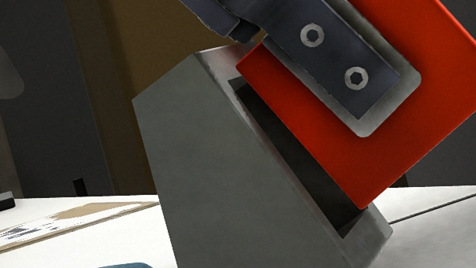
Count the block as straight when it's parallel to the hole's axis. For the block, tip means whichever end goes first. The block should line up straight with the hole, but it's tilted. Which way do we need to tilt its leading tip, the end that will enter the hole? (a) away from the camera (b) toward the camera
a
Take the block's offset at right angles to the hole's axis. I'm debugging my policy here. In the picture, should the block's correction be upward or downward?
Downward
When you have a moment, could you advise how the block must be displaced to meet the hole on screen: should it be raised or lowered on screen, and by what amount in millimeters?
Lowered, 2 mm
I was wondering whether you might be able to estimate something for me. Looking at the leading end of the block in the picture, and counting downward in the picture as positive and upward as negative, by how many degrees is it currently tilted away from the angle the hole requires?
+5°
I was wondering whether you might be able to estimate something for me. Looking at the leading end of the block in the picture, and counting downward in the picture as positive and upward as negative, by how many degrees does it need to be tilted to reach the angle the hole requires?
-5°
